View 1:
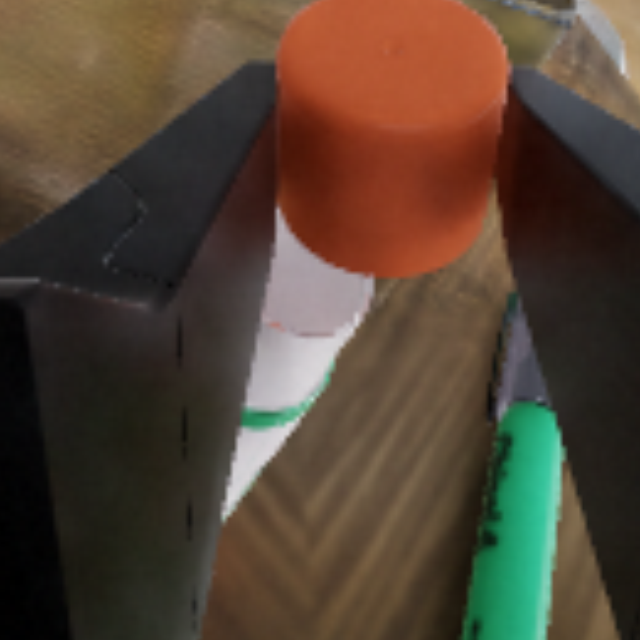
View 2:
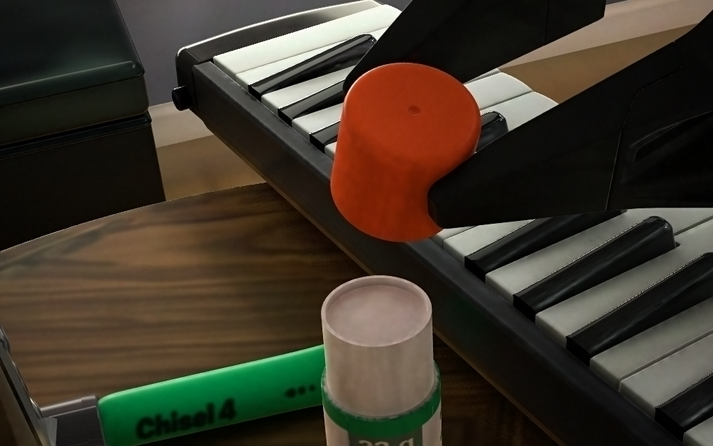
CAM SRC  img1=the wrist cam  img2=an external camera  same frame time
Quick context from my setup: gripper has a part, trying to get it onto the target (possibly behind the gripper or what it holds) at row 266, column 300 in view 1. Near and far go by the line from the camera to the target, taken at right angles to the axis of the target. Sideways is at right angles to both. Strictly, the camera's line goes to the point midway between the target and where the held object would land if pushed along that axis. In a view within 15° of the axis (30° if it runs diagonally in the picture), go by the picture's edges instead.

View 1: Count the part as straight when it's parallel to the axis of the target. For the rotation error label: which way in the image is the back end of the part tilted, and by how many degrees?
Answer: Left, 19°
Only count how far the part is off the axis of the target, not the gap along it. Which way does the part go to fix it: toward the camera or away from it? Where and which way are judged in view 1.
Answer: Away from the camera, 5.7 mm.
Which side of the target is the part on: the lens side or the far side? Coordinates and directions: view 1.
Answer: the lens side
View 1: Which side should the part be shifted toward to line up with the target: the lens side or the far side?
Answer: the far side
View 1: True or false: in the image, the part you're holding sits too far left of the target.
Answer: False
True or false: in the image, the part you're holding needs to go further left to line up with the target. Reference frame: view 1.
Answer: True
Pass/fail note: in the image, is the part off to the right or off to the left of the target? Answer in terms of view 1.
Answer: Off to the right
